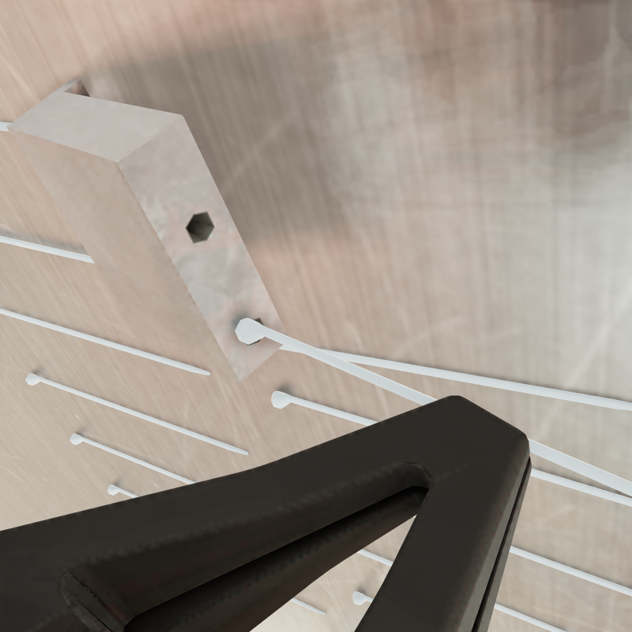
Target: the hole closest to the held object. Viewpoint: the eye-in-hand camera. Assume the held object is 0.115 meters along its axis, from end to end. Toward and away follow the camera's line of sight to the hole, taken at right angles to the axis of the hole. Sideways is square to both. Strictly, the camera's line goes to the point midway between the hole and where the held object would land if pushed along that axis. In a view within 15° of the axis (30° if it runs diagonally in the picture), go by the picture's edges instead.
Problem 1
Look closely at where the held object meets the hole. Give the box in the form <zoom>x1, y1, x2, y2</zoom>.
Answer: <zoom>150, 210, 360, 420</zoom>
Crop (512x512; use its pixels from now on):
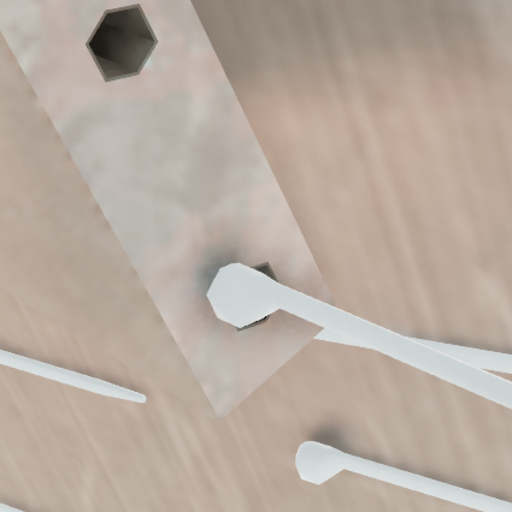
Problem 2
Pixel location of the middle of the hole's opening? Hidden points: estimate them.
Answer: (253, 296)
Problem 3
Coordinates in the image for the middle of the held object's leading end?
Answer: (218, 285)
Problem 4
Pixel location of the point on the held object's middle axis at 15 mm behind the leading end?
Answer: (353, 344)
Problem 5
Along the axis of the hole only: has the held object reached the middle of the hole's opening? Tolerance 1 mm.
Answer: yes
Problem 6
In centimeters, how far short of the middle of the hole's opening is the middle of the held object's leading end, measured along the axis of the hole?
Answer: 0.1 cm
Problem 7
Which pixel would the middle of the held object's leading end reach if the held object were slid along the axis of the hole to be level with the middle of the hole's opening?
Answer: (213, 283)
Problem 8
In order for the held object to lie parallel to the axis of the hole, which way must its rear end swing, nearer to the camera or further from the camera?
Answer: nearer
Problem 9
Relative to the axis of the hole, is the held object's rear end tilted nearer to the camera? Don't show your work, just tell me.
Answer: no
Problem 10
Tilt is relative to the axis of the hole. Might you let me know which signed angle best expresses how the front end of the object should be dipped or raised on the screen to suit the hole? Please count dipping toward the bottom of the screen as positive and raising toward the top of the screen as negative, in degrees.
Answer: -3°
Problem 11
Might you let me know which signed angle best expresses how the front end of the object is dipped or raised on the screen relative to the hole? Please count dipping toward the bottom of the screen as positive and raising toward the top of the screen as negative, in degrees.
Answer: +3°
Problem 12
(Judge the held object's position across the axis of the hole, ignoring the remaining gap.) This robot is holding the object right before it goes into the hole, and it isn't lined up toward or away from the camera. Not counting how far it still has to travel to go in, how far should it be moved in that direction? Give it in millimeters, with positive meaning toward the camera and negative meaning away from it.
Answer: -4 mm
